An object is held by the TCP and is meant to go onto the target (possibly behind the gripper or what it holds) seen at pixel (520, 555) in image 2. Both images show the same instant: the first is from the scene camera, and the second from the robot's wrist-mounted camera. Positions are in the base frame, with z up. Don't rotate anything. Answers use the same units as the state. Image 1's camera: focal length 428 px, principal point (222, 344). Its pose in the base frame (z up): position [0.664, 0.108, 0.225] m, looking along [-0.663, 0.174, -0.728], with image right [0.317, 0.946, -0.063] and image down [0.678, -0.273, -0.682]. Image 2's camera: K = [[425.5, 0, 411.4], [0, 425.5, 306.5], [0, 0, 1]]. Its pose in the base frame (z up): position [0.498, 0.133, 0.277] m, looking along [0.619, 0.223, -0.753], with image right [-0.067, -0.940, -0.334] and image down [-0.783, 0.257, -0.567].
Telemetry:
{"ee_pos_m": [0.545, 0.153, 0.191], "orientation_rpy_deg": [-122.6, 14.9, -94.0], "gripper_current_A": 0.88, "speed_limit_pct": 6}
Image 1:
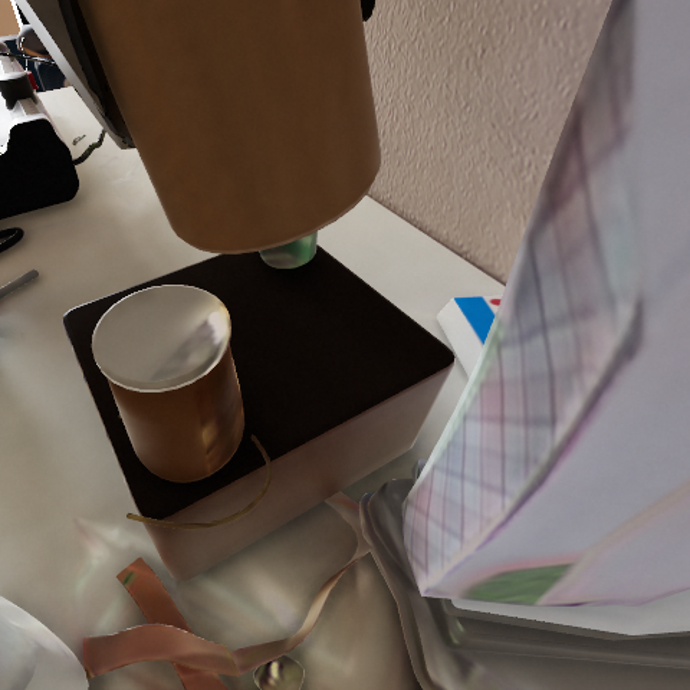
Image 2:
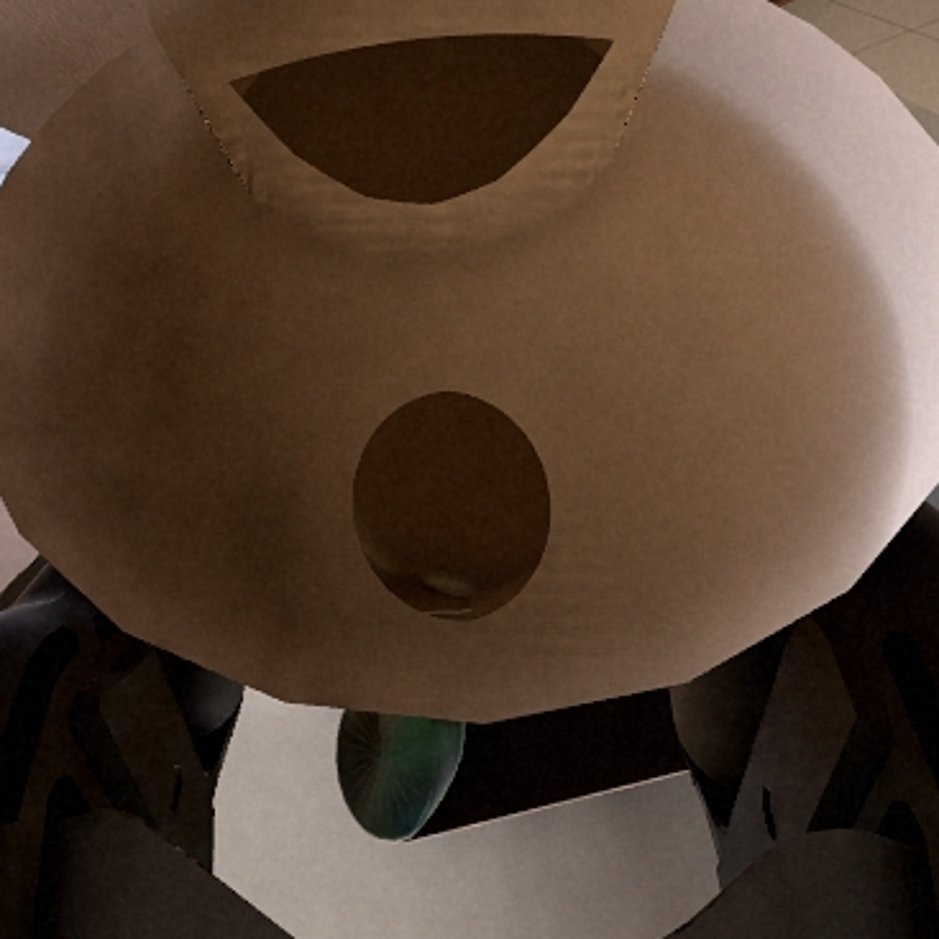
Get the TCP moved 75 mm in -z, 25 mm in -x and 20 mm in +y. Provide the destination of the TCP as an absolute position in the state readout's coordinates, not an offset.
[0.520, 0.173, 0.116]

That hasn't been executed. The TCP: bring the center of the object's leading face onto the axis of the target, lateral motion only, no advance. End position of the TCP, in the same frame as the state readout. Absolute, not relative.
[0.529, 0.146, 0.191]
